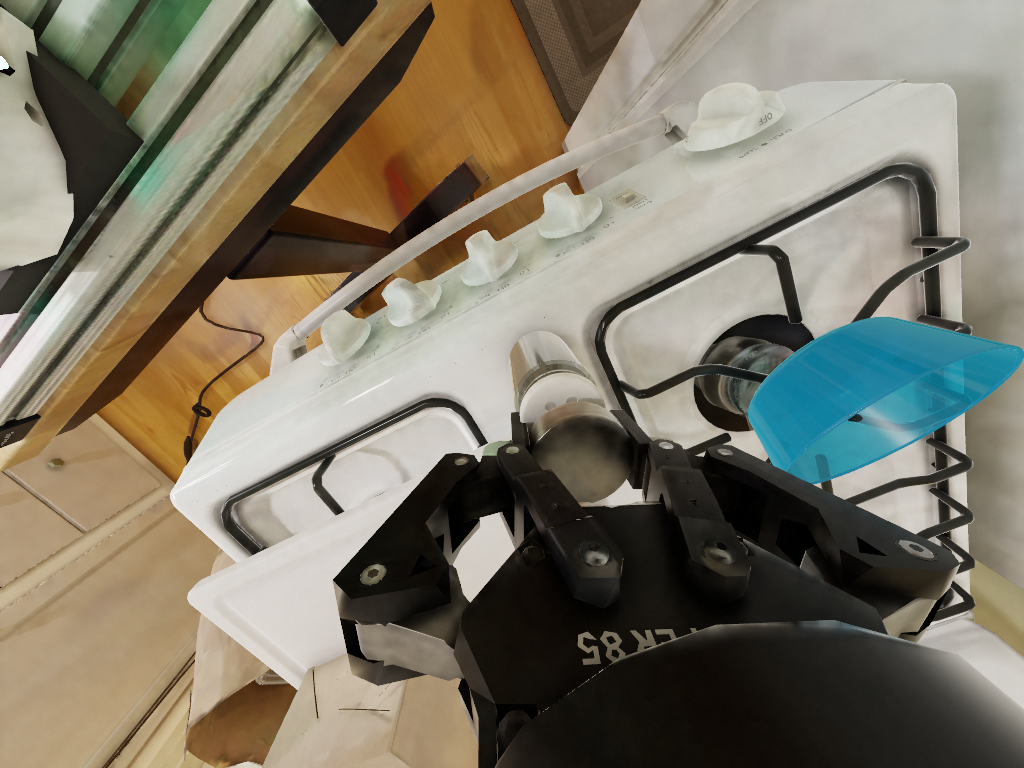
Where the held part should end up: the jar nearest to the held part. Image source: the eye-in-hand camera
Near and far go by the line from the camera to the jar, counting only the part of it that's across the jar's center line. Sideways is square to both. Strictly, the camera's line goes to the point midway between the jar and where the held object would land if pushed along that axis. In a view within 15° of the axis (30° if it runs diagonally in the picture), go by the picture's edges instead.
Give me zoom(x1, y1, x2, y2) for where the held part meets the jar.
zoom(420, 340, 650, 570)
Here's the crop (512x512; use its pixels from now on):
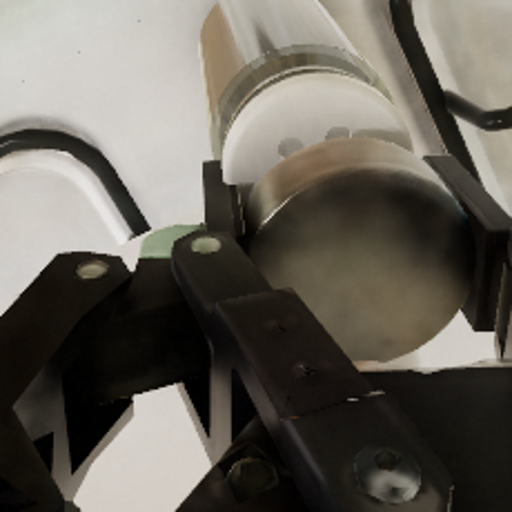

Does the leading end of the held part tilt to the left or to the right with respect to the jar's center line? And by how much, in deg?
0°

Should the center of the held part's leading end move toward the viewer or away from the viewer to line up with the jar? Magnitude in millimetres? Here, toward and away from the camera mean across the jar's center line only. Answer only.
12.0 mm toward

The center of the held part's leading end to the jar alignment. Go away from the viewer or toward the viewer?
Toward
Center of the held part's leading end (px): [344, 234]
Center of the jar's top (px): [320, 173]
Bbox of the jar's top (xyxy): [224, 81, 415, 255]
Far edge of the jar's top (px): [351, 249]
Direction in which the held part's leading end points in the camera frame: [-0.05, -0.35, 0.94]
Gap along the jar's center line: 5.7 mm
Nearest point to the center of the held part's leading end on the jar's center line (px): [325, 185]
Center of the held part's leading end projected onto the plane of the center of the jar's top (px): [338, 220]
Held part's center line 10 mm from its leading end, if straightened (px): [355, 262]
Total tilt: 0°
